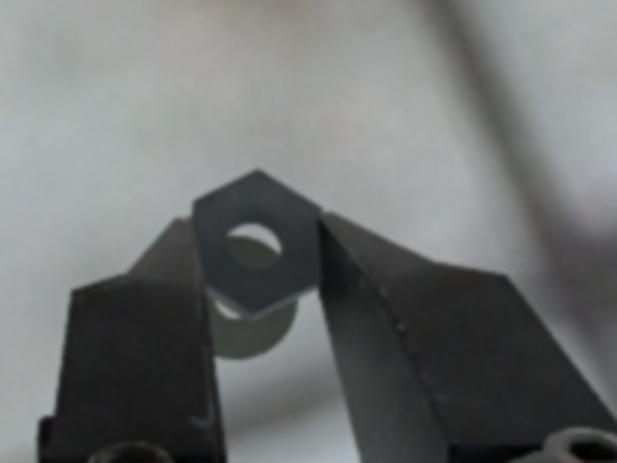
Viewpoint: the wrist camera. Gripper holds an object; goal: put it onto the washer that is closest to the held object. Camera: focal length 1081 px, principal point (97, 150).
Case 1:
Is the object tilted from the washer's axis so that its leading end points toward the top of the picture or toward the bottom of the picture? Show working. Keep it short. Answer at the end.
Leading end at (251, 253)
10 mm back along its center line: (258, 234)
If it were straight, that would be at (246, 248)
The difference has a component of 13.6 px toward the top of the picture
At about 8.86 px/mm, that's 13.6 / 8.86 = 1.5 mm
Its tail end leans asin(1.5 / 10) = 9° that way, so its leading end points toward the bottom of the picture
Final answer: Down
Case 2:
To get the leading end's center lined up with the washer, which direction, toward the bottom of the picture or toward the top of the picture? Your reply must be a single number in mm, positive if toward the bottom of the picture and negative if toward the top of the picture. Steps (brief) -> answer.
Leading end at (251, 253), washer at (234, 297)
Gap along the axis ≈ 7.8 mm
Pushed straight on, it lands at (255, 256)
Its miss has a component of 40.3 px toward the top of the picture
Scale that way ≈ 7.82 px/mm
Offset = 40.3 / 7.82 = 5.2 mm
Final answer: 5.2
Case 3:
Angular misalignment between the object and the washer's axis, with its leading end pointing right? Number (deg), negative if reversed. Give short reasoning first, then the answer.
Leading end at (251, 253)
10 mm back along its center line: (258, 234)
If it were straight, that would be at (246, 248)
The difference has a component of 12.0 px right
At about 8.94 px/mm, that's 12.0 / 8.94 = 1.3 mm
Its tail end leans asin(1.3 / 10) = 7° that way, so its leading end points left
Final answer: -7
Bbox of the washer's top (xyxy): [173, 234, 298, 360]
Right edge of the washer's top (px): (298, 296)
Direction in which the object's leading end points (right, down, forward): [0.06, 0.30, 0.95]
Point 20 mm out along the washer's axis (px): (221, 293)
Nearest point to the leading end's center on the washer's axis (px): (230, 295)
